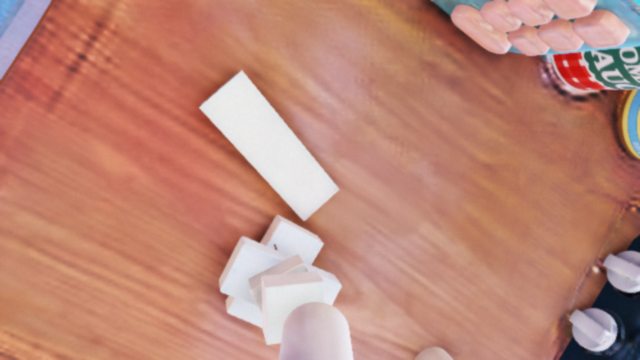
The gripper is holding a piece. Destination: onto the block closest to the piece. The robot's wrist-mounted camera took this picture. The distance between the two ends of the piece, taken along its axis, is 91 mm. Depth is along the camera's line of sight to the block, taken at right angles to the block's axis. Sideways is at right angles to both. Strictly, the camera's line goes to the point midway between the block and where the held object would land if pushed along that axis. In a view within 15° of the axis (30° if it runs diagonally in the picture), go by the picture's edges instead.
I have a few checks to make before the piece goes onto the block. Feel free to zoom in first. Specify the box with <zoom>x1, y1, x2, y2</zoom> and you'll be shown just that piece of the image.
<zoom>250, 220, 390, 360</zoom>
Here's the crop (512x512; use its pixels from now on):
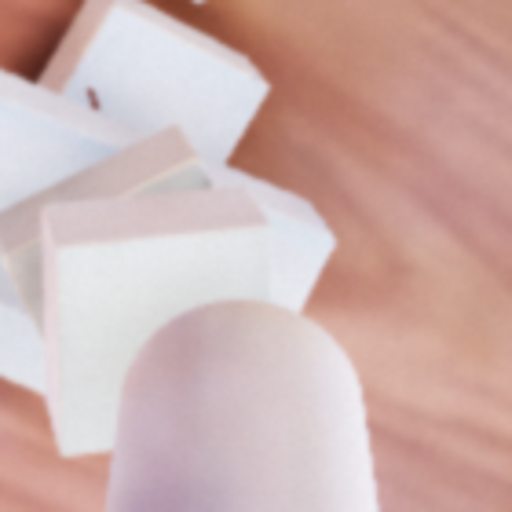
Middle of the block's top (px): (167, 341)
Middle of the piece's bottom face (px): (241, 408)
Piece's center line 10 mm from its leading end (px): (240, 453)
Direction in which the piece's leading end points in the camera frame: [0.00, -0.21, 0.98]
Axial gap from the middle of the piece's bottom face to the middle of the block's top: 15 mm
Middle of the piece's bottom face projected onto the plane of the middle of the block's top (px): (213, 350)
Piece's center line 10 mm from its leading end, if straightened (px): (261, 451)
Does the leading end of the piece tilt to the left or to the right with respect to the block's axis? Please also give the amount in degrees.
14.0° right
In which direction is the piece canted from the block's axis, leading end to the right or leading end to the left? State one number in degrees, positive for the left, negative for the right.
-14.0
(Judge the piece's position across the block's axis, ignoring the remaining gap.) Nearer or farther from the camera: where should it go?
nearer
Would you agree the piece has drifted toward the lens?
No
